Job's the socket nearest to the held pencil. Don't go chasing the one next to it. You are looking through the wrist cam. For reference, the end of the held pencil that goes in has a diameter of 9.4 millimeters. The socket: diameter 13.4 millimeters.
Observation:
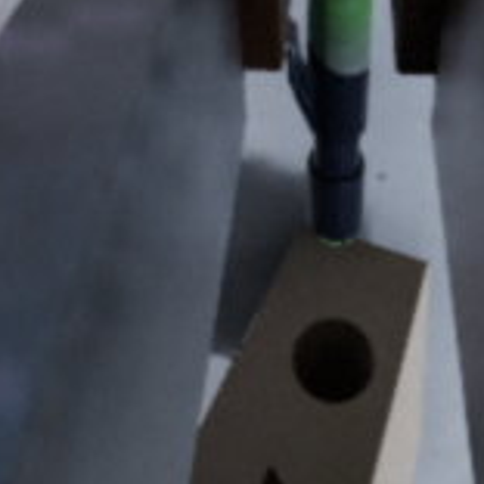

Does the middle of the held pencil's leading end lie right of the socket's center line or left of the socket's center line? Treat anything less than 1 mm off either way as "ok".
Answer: ok
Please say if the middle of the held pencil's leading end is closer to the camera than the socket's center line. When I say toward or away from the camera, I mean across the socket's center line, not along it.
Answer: no
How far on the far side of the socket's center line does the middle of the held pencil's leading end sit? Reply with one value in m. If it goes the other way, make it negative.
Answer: 0.006
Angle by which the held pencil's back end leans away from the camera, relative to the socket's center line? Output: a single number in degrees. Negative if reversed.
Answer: -6
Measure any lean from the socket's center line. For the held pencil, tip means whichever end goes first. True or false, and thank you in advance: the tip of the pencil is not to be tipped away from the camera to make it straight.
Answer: True
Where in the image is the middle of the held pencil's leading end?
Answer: [334, 220]
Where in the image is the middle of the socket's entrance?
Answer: [333, 358]
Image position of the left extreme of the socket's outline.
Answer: [292, 356]
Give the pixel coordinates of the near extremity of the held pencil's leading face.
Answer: [334, 246]
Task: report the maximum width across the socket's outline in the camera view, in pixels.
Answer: 85 px
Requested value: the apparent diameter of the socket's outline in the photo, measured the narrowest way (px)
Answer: 82 px
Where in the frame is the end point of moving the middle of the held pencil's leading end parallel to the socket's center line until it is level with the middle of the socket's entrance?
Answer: [333, 324]
